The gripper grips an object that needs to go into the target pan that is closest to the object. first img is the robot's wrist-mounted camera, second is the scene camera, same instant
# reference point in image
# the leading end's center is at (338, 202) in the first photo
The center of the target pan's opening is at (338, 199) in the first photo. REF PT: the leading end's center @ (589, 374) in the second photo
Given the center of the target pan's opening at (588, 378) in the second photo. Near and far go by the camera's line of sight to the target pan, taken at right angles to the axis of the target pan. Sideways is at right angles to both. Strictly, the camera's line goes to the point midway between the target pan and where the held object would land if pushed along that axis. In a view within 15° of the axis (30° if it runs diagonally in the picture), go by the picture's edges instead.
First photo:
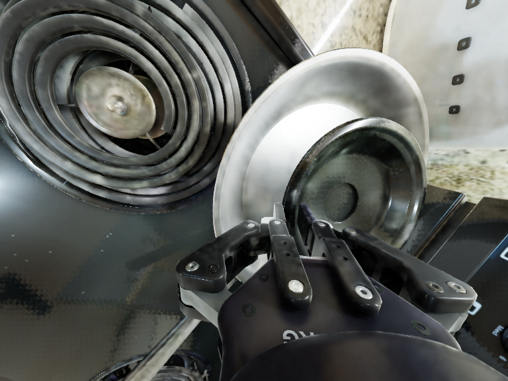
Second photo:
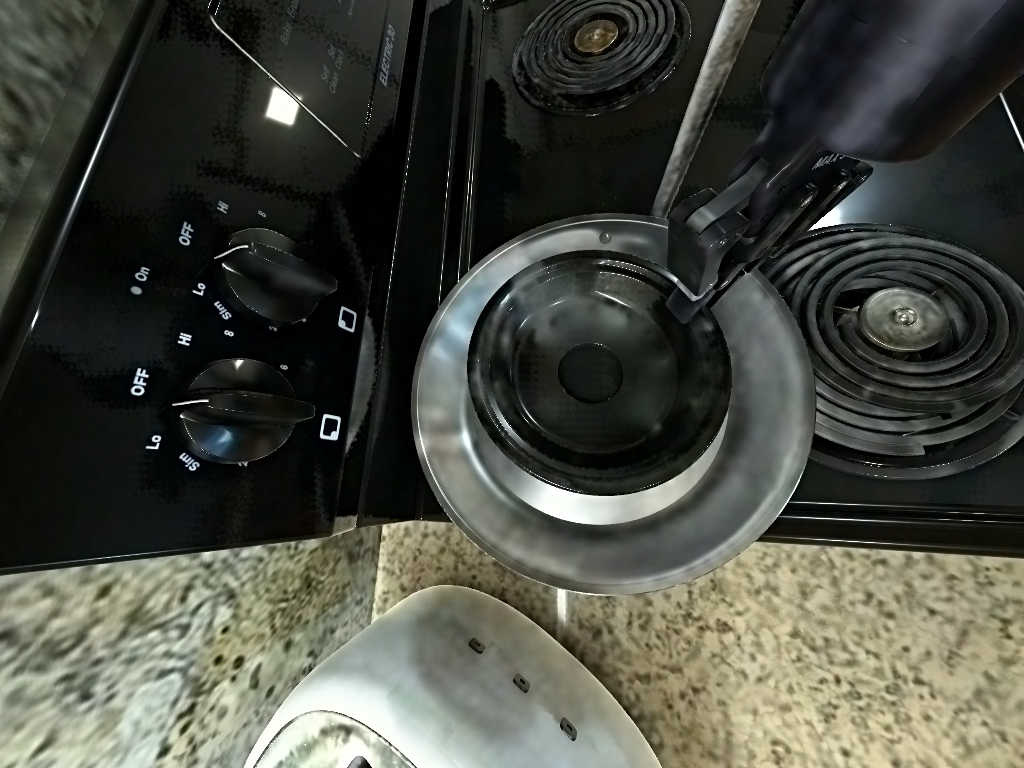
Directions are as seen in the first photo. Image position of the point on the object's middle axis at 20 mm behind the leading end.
(351, 207)
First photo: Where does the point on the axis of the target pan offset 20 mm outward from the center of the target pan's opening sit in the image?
(351, 206)
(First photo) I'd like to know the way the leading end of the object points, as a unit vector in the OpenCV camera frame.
[-0.25, -0.25, 0.93]
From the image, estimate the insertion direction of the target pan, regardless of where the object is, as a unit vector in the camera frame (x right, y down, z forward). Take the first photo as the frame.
[-0.34, -0.33, 0.88]
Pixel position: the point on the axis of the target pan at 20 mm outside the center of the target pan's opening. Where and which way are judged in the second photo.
(586, 371)
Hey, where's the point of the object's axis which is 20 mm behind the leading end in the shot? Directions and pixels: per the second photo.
(591, 367)
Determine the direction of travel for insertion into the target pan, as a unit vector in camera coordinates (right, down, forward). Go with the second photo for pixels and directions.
[0.26, 0.26, 0.93]
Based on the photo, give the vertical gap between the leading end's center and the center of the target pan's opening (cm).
0.4 cm
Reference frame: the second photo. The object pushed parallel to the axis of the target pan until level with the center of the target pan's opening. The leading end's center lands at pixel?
(590, 375)
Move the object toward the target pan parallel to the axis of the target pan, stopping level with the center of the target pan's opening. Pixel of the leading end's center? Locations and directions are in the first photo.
(336, 200)
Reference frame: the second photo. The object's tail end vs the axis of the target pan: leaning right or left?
right
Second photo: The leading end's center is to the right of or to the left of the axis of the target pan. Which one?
right
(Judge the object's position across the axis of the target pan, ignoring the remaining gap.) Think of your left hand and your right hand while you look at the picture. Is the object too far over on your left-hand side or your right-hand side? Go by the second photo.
It's too far over on the right-hand side.
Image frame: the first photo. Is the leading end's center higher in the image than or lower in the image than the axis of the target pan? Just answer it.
lower
